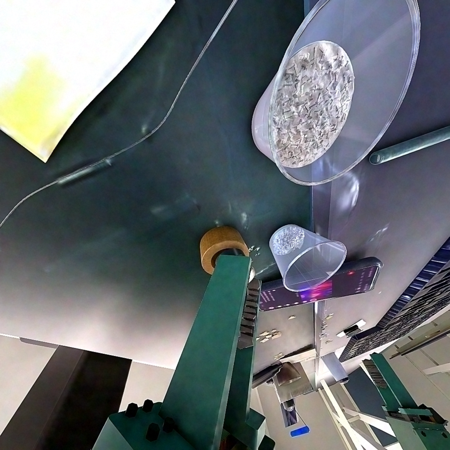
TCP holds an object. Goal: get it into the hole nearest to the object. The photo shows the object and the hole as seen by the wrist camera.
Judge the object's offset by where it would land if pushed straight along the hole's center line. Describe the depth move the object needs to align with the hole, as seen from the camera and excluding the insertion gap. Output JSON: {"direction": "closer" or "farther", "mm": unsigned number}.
{"direction": "farther", "mm": 2.8}
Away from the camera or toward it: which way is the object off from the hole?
toward
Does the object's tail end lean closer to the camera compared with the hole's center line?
no
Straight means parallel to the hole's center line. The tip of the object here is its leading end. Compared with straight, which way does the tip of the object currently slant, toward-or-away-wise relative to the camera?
Toward the camera
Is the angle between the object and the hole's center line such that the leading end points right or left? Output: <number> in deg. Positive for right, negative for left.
-3
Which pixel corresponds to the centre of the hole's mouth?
(226, 260)
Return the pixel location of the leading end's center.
(229, 258)
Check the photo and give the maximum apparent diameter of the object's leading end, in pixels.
30 px
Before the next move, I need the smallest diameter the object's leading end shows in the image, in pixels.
18 px
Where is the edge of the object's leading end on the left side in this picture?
(215, 264)
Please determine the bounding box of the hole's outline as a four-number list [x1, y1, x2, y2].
[210, 248, 241, 270]
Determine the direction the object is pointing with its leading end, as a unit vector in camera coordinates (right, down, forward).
[-0.29, -0.57, 0.77]
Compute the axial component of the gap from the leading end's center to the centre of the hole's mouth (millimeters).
2.2 mm
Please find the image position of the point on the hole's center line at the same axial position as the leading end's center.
(226, 261)
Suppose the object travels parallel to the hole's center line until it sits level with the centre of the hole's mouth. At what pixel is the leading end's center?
(229, 256)
